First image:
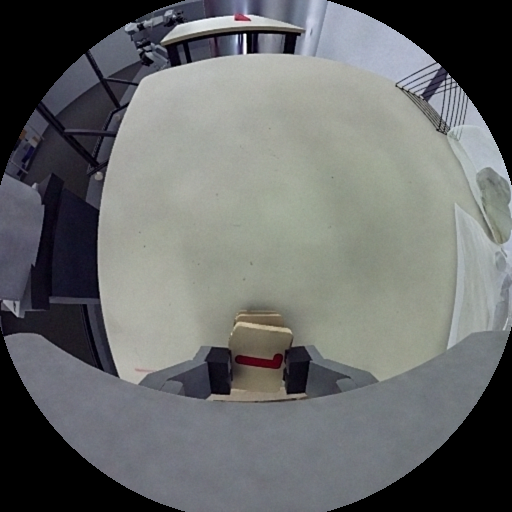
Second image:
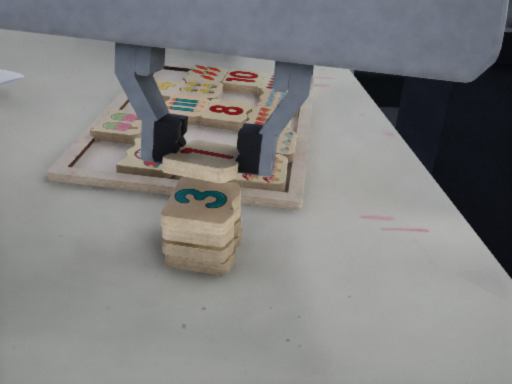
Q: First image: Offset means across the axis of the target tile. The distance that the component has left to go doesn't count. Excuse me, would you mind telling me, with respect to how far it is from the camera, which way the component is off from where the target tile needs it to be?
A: Too far from the camera

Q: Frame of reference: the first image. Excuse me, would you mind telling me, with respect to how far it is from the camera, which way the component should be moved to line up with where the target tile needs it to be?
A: Nearer the camera

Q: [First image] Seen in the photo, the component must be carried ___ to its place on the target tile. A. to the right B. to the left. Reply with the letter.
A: A

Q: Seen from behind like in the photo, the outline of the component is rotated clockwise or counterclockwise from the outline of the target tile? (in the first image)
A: clockwise

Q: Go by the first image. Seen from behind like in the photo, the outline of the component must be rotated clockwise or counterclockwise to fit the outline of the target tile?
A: counterclockwise

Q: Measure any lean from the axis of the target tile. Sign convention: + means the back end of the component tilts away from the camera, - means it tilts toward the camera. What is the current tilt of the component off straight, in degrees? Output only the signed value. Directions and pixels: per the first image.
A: +10

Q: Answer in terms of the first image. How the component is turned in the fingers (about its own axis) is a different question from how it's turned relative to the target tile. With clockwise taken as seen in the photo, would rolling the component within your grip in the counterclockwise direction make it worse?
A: No

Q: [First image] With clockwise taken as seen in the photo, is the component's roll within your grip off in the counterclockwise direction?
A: No
